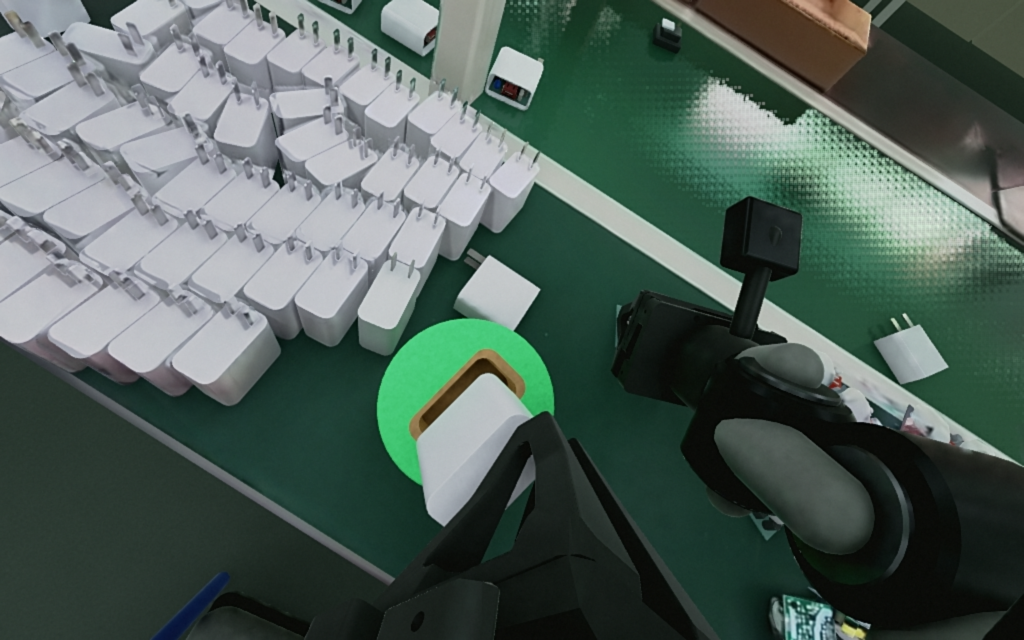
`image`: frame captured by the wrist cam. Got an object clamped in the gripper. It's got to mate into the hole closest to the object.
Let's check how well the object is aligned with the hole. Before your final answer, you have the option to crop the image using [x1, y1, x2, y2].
[380, 300, 580, 500]
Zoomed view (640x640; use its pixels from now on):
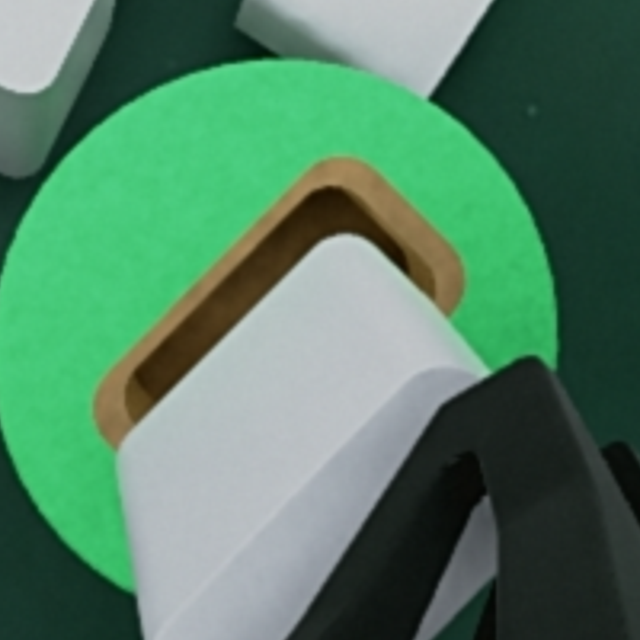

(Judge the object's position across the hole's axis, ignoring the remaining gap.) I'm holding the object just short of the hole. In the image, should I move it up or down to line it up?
up

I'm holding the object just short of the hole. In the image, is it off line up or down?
down

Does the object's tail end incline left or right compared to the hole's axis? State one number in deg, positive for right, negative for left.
+7

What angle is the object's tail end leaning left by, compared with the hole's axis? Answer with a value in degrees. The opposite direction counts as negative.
-7

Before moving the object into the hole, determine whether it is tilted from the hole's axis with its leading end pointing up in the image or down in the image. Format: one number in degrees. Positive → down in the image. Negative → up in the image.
-12

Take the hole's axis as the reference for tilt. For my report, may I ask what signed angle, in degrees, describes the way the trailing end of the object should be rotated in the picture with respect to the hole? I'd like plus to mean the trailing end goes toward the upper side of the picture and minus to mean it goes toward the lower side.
+12°

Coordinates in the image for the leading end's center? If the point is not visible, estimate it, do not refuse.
(284, 395)

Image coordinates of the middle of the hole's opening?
(283, 342)

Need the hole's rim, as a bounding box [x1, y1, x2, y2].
[106, 168, 453, 519]

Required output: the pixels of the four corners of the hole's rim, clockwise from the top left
(331, 168), (453, 289), (233, 519), (106, 397)

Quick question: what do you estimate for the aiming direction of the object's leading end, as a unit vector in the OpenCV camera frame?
[-0.27, -0.18, 0.94]

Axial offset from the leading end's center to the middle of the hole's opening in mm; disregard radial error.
Can't tell exactly when looking along the axis: probably 23 to 50 mm. A side view would help.

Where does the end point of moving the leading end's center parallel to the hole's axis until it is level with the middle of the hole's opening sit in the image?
(272, 360)

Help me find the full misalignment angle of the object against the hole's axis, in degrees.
14
